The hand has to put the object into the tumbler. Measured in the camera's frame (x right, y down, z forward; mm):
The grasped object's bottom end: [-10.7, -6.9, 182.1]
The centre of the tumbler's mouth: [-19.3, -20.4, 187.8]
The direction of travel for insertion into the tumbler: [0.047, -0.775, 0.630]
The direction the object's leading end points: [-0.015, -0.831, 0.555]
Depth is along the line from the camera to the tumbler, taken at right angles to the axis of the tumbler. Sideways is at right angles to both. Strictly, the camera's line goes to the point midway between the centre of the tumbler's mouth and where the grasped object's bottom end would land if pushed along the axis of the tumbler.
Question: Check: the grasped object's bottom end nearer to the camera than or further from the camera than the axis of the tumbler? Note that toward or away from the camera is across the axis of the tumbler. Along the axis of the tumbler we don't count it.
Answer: further

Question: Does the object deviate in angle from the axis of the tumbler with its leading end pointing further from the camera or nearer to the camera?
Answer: nearer

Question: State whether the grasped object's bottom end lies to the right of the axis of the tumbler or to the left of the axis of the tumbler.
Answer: right

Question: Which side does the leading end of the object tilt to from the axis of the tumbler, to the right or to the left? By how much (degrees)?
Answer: 4° left
